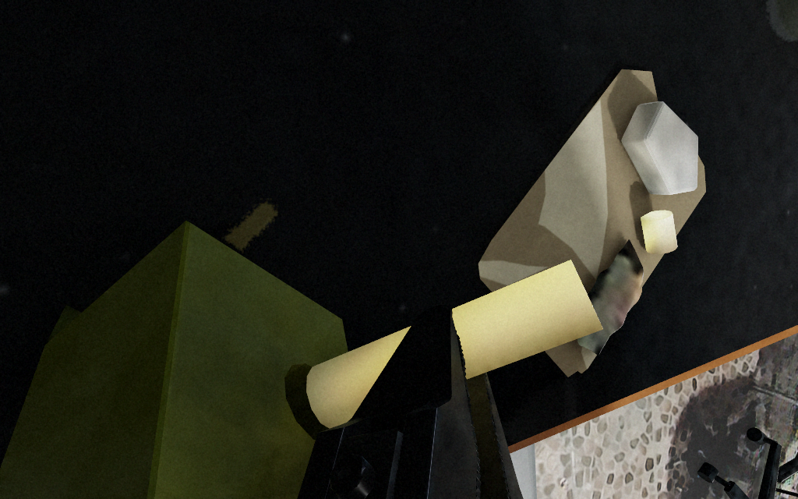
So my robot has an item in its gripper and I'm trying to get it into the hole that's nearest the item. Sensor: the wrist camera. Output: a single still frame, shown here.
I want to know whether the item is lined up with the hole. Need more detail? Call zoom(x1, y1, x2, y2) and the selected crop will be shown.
zoom(230, 140, 580, 490)
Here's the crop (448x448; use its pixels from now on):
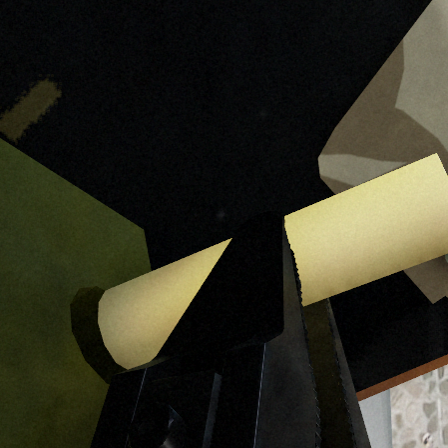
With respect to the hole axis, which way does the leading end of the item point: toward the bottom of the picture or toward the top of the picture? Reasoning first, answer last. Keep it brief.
Leading end at x=122, y=328
50 mm back along its center line: x=403, y=218
If it were straight, that would be at x=371, y=162
The difference has a component of 65.0 px toward the bottom of the picture
At about 6.93 px/mm, that's 65.0 / 6.93 = 9.4 mm
Its rear end leans asin(9.4 / 50) = 11° that way, so its leading end points toward the top of the picture
So: Up
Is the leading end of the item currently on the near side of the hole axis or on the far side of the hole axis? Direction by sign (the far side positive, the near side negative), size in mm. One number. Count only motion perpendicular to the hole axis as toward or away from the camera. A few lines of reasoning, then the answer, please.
Leading end at x=122, y=328, hole at x=111, y=336
Gap along the axis ≈ 2.8 mm
Pushed straight in, it lands at x=110, y=336
Its miss has a component of 1.1 px to the near side
Scale that way ≈ 3.3 px/mm
Offset = 1.1 / 3.3 = 0.3 mm
So: -0.3
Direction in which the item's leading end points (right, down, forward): [-0.87, 0.41, 0.29]
